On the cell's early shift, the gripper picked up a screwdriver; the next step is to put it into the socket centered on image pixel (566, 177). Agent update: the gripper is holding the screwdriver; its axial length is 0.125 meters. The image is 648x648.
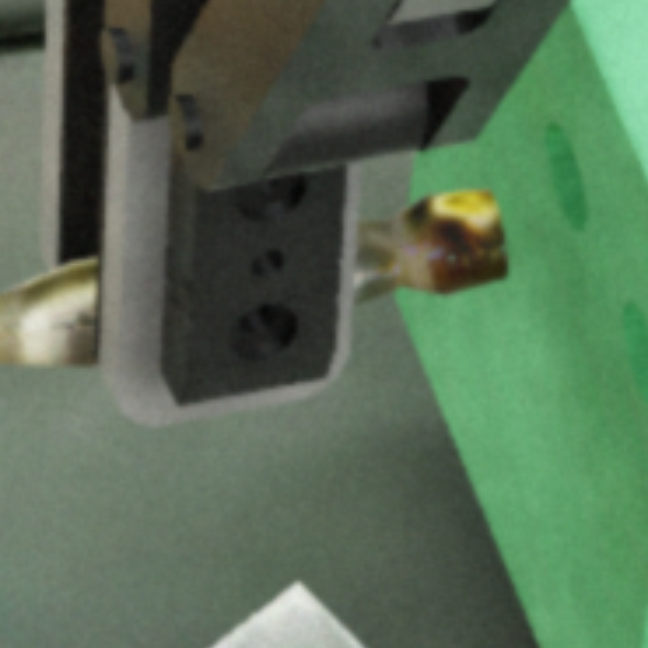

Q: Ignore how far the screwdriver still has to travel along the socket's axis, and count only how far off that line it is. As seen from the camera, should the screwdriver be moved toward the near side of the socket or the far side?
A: near
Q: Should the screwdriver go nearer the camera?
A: Yes
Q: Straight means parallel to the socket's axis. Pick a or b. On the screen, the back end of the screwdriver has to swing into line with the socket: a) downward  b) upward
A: a
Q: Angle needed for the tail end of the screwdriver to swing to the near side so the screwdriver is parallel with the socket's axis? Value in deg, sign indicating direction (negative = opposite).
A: -1
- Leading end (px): (503, 232)
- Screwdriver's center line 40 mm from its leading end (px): (85, 313)
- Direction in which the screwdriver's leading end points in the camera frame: [0.93, -0.17, 0.32]
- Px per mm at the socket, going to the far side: 3.0
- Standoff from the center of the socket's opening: 4.9 mm
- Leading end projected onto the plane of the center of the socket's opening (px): (553, 220)
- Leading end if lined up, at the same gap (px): (515, 188)
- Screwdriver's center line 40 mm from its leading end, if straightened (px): (85, 325)
